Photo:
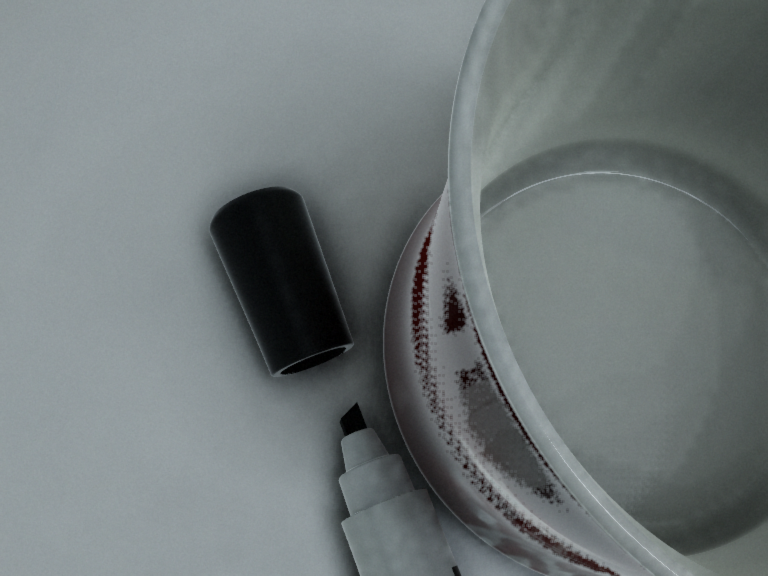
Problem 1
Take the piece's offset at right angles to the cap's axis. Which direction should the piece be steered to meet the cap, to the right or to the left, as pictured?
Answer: It should be steered to the left.
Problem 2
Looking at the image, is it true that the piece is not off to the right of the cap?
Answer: No
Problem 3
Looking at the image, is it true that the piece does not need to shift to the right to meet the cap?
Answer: Yes
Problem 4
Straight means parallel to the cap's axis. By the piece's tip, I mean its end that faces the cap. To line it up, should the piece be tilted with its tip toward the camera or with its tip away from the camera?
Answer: Tilt it 8° with its tip toward the camera.
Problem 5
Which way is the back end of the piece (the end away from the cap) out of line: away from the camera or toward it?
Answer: Toward it
